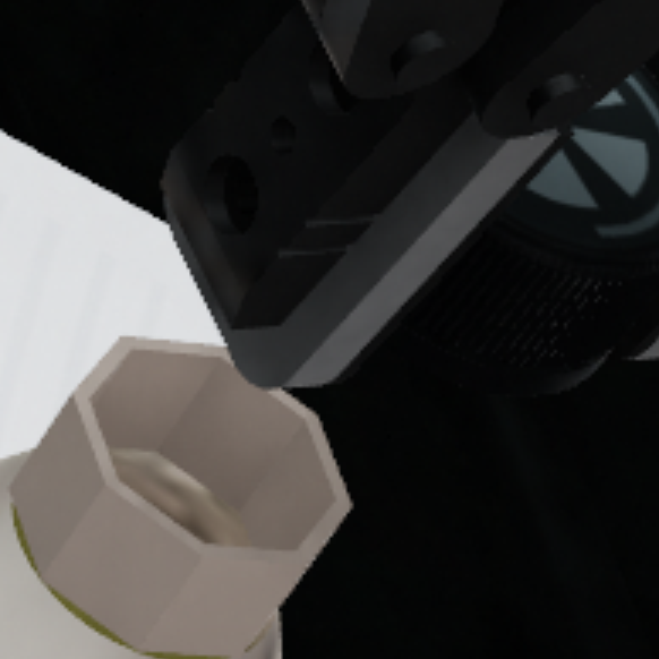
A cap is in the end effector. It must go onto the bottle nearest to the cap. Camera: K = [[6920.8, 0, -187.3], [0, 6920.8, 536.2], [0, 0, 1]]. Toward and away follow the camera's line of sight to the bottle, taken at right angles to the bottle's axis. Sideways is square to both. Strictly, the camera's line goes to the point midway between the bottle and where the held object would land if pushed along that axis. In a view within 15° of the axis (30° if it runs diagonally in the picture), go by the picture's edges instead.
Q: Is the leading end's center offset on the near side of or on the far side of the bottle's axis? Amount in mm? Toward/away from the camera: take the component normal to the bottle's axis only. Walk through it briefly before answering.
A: Leading end at (445, 245), bottle at (213, 448)
Gap along the axis ≈ 26.3 mm
Pushed straight on, it lands at (299, 453)
Its miss has a component of 44.7 px to the far side
Scale that way ≈ 7.45 px/mm
Offset = 44.7 / 7.45 = 6.0 mm
So: far side, 6.0 mm
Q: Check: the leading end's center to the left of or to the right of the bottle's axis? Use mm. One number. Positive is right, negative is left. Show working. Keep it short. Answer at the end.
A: Leading end at (445, 245), bottle at (213, 448)
Gap along the axis ≈ 26.3 mm
Pushed straight on, it lands at (299, 453)
Its miss has a component of 73.3 px right
Scale that way ≈ 12.0 px/mm
Offset = 73.3 / 12.0 = 6.1 mm
So: 6.1
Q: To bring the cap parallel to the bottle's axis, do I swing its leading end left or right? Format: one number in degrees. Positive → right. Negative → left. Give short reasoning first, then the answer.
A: Leading end at (445, 245)
10 mm back along its center line: (507, 166)
If it were straight, that would be at (503, 162)
The difference has a component of 5.1 px right
At about 12.47 px/mm, that's 5.1 / 12.47 = 0.4 mm
Its tail end leans asin(0.4 / 10) = 2° that way, so its leading end points left
So: 2
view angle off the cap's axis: 53°
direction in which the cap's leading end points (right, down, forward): [-0.43, 0.61, 0.67]
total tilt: 2°
